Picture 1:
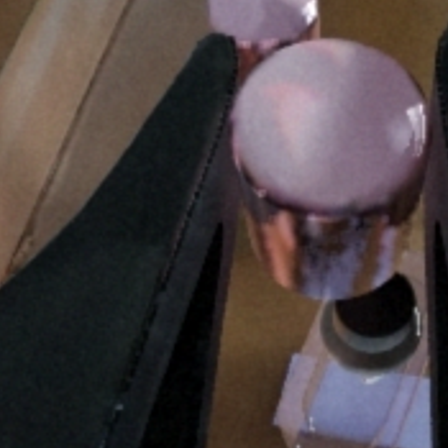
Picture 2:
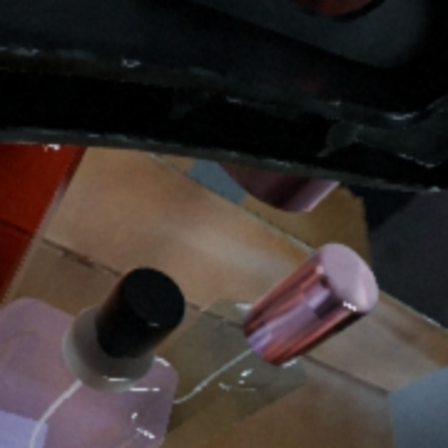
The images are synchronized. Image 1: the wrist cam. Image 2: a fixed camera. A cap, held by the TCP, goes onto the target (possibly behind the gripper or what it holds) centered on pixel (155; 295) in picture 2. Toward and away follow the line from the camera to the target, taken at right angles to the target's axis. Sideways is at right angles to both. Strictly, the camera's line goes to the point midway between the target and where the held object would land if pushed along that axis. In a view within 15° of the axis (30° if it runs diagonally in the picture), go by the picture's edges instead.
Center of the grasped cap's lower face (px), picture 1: [331, 225]
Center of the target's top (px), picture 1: [374, 299]
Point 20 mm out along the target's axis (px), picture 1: [380, 257]
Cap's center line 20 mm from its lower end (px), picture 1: [330, 161]
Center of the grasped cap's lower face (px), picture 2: [261, 151]
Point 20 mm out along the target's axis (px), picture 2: [227, 214]
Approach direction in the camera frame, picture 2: [-0.58, 0.44, 0.68]
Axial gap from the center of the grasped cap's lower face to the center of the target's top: 26.2 mm
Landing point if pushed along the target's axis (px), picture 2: [164, 266]
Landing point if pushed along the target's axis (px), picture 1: [331, 285]
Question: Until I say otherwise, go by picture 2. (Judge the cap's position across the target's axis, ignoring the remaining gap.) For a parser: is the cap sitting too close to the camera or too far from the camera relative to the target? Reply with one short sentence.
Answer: It is too far from the camera.
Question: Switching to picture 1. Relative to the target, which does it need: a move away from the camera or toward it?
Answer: toward
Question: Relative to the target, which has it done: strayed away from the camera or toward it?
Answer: away
